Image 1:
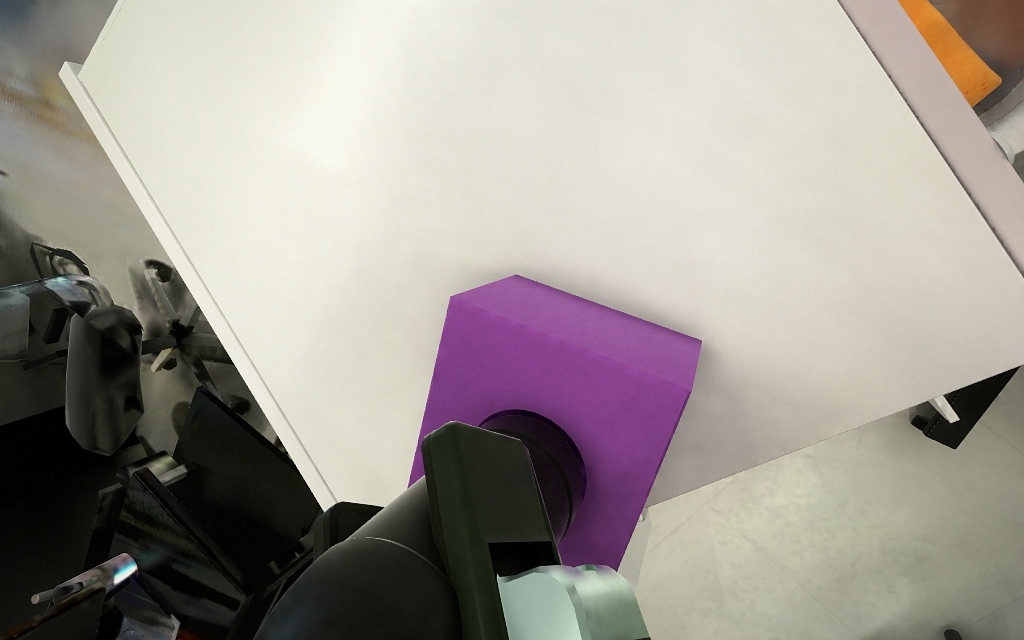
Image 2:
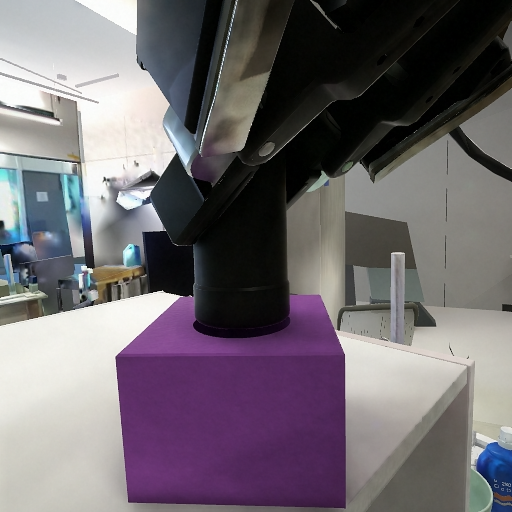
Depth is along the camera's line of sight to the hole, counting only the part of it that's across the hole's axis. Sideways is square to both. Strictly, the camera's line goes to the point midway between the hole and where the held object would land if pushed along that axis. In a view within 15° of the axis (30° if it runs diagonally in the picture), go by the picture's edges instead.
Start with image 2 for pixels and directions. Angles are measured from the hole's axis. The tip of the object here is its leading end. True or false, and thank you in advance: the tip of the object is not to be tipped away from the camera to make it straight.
False

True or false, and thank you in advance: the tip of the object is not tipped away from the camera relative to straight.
True

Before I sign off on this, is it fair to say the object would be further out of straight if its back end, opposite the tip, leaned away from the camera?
Yes
